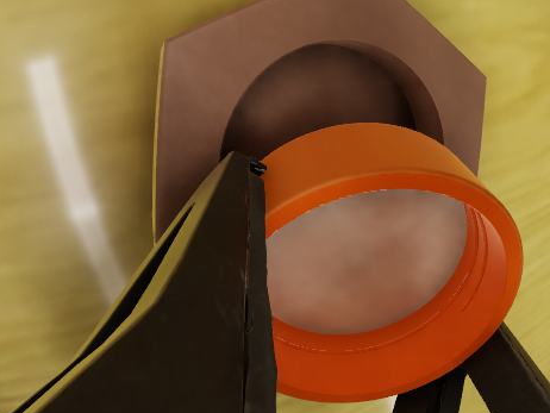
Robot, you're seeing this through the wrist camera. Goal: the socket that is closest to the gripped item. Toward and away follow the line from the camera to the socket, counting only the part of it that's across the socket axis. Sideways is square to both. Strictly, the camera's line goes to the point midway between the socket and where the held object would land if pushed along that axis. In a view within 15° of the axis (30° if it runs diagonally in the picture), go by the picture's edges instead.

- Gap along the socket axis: 0.0105 m
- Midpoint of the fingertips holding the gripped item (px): (360, 258)
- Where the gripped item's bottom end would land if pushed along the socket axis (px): (331, 228)
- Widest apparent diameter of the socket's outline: 244 px
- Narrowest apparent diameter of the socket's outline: 220 px
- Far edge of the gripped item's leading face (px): (441, 291)
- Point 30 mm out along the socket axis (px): (430, 200)

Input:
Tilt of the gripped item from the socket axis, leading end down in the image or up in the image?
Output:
Up

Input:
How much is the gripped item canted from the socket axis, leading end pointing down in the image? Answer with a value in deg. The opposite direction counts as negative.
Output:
-20.3
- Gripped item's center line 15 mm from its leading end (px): (371, 298)

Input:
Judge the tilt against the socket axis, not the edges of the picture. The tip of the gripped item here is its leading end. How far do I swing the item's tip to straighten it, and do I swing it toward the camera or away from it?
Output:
3.8°, toward the camera

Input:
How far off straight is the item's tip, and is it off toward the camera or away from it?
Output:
3.8°, away from the camera
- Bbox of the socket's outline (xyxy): [219, 40, 443, 280]
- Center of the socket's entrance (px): (344, 165)
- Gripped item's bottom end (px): (354, 244)
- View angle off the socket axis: 27.0 deg
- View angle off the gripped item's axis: 37.7 deg

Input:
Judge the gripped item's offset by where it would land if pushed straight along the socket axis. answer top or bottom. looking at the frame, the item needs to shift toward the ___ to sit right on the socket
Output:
top
